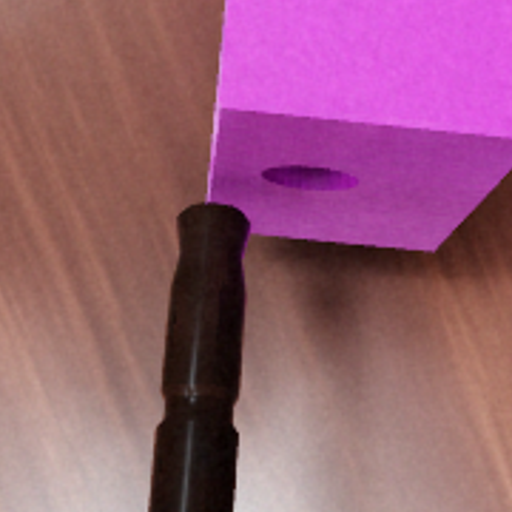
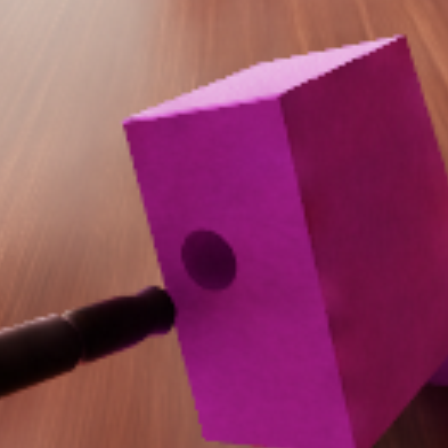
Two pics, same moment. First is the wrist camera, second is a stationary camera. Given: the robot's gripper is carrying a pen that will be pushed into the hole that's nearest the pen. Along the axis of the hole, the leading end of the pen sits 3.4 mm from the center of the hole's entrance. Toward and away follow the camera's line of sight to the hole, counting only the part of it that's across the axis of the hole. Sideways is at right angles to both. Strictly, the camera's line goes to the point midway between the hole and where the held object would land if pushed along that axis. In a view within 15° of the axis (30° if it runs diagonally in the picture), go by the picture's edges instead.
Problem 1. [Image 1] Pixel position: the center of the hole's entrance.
[310, 178]
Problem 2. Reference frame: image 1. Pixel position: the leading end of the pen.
[214, 215]
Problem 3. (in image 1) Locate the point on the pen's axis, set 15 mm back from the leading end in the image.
[203, 348]
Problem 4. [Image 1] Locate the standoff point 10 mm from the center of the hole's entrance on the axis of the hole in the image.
[302, 273]
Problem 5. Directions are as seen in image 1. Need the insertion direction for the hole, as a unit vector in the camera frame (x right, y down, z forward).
[0.08, -0.98, 0.15]
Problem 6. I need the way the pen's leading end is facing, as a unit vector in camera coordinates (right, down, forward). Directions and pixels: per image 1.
[0.05, -0.94, 0.33]
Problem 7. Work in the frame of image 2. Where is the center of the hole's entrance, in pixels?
[208, 260]
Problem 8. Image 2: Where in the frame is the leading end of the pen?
[159, 309]
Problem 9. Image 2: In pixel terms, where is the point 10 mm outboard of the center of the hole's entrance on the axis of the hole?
[172, 284]
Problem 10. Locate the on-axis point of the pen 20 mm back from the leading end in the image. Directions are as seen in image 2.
[77, 337]
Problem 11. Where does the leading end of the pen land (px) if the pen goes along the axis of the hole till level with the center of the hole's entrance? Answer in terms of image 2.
[171, 301]
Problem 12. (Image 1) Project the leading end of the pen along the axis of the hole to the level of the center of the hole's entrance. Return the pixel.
[216, 184]
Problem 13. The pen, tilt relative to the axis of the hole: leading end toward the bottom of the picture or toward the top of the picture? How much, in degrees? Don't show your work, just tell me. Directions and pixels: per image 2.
9° down
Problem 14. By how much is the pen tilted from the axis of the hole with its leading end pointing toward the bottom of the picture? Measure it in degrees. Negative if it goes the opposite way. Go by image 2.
9
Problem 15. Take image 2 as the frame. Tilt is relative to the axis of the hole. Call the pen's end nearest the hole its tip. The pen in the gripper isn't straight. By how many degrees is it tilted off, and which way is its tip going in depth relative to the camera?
5°, tip away from the camera
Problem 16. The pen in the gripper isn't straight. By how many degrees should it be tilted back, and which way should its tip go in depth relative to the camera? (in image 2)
5°, tip toward the camera
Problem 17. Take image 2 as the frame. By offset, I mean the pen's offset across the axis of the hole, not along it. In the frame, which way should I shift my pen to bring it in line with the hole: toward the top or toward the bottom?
top
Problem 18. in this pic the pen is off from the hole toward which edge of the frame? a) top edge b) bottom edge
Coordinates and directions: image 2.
b
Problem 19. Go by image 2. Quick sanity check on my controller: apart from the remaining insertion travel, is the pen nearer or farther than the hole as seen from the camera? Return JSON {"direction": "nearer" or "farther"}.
{"direction": "farther"}
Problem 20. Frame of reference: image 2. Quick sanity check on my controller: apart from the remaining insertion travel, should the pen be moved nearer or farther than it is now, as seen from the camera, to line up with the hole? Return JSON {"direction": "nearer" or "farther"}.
{"direction": "nearer"}
